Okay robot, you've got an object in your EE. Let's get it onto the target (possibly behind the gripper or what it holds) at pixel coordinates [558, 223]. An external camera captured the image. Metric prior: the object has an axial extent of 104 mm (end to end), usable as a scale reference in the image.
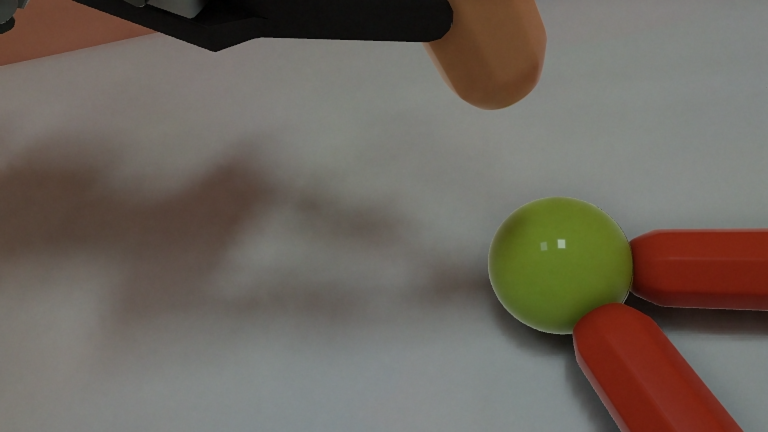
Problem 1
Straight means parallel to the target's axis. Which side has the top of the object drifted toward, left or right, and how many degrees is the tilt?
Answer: Left, 17°
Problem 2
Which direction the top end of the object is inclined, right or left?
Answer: It is inclined to the left.
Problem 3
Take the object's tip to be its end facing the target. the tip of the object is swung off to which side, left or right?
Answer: right
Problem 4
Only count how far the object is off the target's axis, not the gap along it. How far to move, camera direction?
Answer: 4 mm toward the camera.
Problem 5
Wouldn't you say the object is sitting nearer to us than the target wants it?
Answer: No
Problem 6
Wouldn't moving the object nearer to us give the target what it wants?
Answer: Yes
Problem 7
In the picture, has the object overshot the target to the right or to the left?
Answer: It has overshot to the left.
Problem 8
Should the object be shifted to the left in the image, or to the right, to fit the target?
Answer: It should be shifted to the right.
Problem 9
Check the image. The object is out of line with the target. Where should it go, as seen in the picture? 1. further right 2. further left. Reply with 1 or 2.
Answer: 1
